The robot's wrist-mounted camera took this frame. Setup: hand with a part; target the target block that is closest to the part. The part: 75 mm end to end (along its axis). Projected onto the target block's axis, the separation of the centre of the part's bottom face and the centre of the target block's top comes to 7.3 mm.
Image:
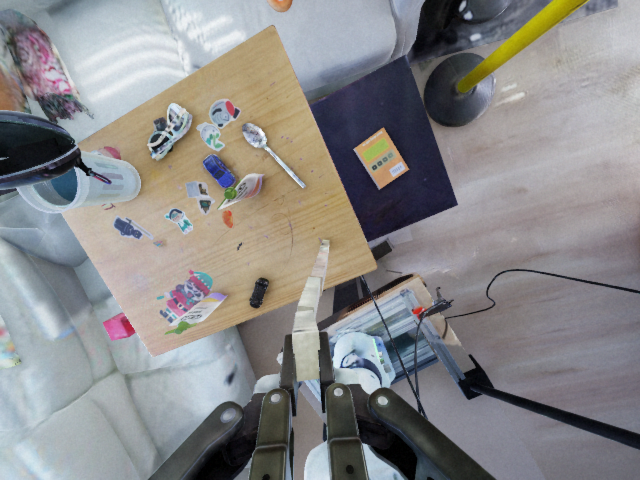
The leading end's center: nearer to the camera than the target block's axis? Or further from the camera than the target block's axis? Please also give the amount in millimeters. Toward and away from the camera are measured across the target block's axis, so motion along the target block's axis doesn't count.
1.4 mm further
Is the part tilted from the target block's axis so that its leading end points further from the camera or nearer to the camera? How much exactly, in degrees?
20° further
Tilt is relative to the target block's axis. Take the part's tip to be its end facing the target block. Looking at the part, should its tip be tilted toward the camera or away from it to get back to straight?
toward
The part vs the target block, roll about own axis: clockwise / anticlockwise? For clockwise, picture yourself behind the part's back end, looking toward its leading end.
Anticlockwise
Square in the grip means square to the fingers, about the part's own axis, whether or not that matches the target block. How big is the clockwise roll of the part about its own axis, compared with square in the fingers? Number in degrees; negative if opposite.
-2
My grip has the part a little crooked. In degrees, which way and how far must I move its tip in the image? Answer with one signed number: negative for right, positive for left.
-4°
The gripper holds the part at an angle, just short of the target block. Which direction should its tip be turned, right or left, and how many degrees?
Right, 4 degrees
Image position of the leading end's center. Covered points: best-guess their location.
[305, 325]
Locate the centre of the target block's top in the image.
[305, 319]
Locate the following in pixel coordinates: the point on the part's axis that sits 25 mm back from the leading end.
[305, 333]
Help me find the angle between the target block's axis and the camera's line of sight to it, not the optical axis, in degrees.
31
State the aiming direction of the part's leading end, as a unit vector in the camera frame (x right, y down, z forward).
[-0.08, 0.12, 0.99]
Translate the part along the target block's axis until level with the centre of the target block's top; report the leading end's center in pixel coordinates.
[306, 321]
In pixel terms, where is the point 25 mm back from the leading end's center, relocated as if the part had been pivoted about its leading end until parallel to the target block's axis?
[300, 343]
